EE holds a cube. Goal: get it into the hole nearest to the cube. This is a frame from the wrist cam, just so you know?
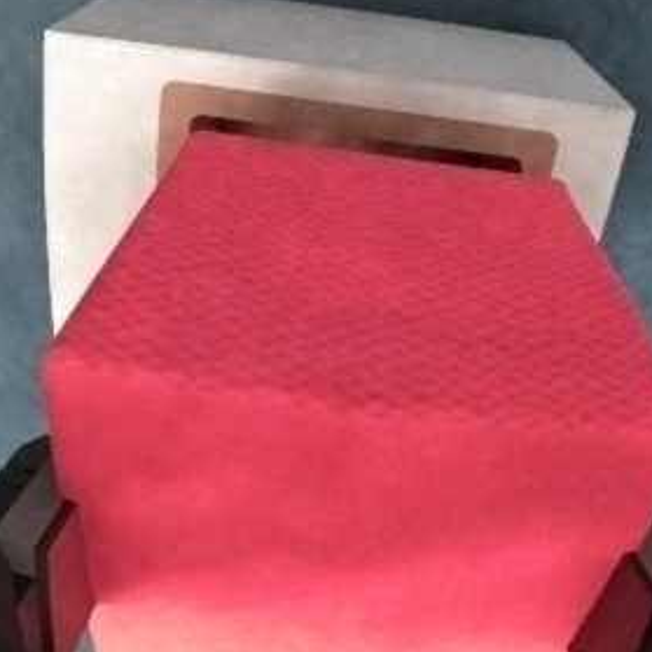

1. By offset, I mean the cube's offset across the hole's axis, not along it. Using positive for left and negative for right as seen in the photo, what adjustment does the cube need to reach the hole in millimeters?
+4.0 mm

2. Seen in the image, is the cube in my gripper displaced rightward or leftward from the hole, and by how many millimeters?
Rightward, 4.0 mm

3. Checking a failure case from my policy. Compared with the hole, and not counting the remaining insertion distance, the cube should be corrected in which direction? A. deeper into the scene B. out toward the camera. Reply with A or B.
A

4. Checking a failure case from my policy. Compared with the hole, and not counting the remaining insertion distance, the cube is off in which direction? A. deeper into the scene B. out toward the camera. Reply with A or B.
B
